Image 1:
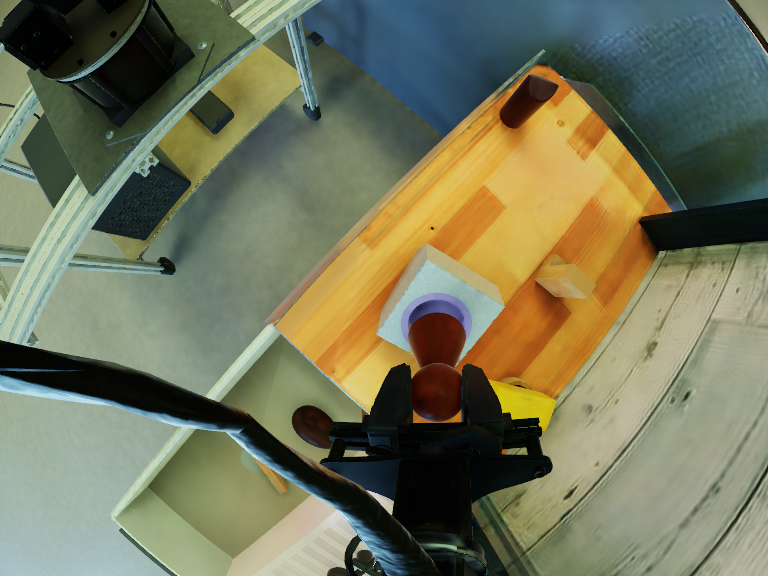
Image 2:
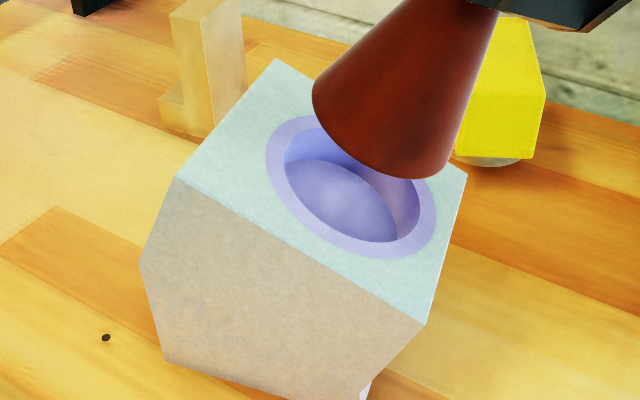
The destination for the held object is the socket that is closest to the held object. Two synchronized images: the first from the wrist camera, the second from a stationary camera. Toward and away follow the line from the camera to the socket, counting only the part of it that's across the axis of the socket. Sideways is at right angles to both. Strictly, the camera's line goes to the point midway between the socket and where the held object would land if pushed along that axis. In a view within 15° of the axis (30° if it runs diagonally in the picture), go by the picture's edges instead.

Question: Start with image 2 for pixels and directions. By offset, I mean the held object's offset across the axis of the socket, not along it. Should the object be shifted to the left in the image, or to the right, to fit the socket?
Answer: It should be shifted to the right.
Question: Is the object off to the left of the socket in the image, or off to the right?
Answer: It's off to the left.
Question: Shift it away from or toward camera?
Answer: Away
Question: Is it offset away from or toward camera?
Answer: Toward
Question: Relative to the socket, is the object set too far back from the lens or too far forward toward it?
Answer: Too far forward toward the lens, 2 mm.
